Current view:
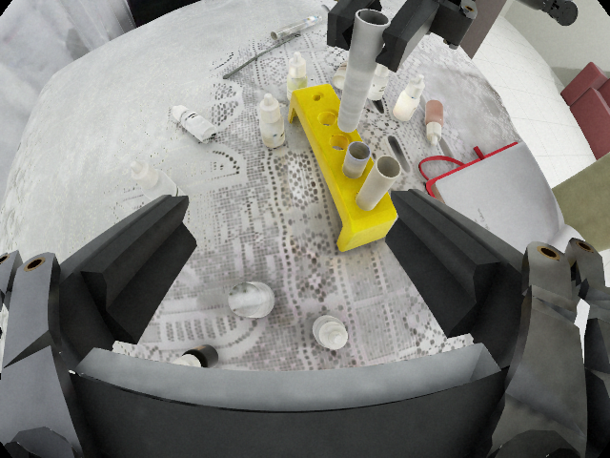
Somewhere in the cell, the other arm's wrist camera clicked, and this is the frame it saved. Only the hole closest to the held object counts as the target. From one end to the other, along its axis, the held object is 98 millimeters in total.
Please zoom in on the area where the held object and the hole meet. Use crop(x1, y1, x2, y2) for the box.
crop(300, 60, 400, 160)
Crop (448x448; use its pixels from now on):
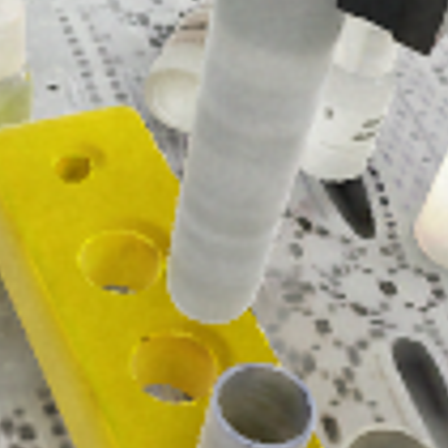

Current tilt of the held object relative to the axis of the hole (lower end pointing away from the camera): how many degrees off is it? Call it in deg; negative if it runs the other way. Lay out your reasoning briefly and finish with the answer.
If it were straight, the held object would be seen about 40° from end-on
It's seen about 36° from end-on
Its top leans 40 - 36 = 4° towards the camera, so its lower end points away from the camera
So: 4
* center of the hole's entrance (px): (174, 366)
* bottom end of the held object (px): (207, 297)
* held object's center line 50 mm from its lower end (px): (258, 95)
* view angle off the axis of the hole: 37°
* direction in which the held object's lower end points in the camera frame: [0.00, 0.21, 0.98]
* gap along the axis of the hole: 19.7 mm
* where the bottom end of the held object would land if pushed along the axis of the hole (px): (190, 362)
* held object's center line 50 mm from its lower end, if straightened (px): (263, 81)
